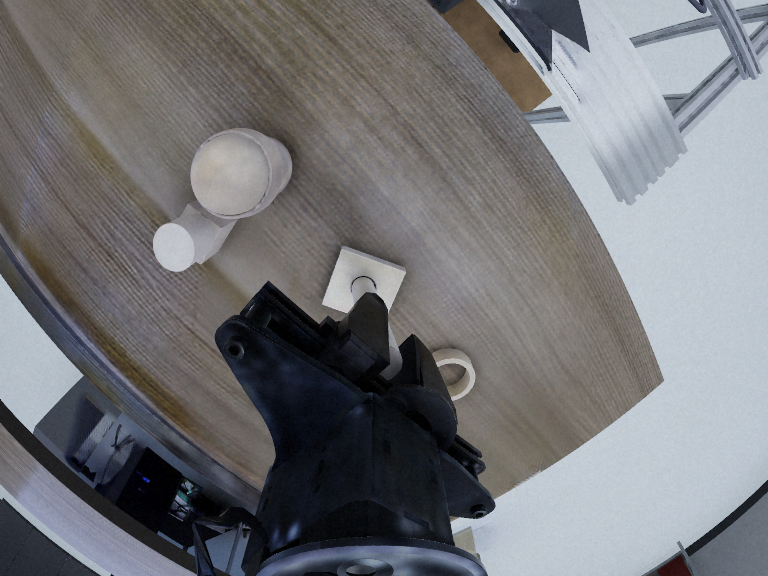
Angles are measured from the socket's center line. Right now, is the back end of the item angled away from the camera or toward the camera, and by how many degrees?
Toward the camera, 9 degrees
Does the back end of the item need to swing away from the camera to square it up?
Yes
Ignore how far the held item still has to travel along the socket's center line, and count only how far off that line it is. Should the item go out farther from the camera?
Yes
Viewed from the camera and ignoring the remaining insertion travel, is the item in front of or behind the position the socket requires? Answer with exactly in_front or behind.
in_front
